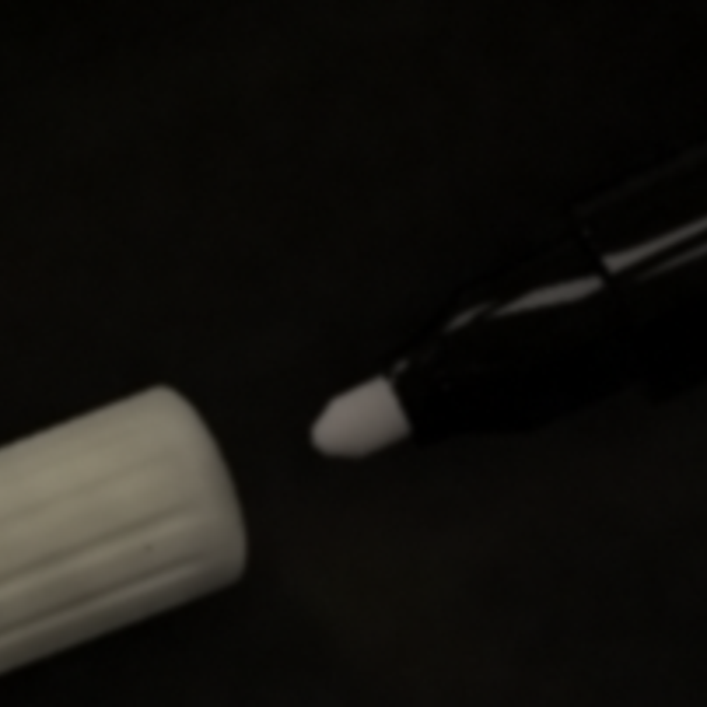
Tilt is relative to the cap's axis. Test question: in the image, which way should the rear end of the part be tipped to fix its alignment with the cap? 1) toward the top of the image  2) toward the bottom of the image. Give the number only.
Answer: 2
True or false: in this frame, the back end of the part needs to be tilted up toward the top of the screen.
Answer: False
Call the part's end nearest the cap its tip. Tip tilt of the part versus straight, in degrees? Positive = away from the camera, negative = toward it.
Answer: +15°
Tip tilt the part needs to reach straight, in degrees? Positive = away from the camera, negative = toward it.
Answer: -15°
